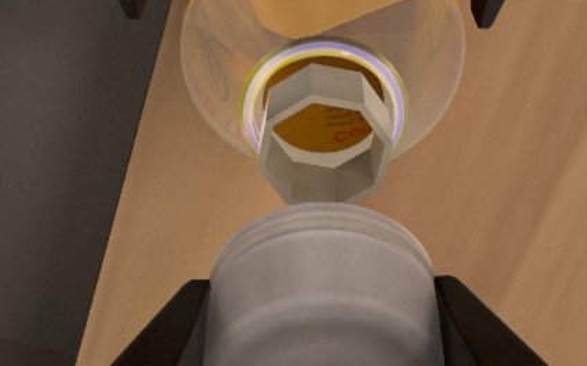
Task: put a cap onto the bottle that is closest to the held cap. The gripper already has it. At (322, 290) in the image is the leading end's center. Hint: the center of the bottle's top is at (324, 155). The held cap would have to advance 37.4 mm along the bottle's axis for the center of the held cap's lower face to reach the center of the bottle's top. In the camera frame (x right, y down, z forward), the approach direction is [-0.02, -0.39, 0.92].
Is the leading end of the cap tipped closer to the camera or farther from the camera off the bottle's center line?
Closer
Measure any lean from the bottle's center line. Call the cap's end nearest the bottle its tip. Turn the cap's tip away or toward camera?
away
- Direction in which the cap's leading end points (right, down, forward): [-0.03, -0.48, 0.88]
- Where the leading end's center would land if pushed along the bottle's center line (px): (320, 144)
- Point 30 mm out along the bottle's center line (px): (326, 267)
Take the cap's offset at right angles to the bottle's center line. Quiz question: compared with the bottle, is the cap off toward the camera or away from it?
Toward it
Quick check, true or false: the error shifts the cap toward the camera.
True
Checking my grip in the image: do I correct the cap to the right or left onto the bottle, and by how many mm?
Right, 0.7 mm
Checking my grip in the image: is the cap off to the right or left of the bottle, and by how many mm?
Left, 0.7 mm
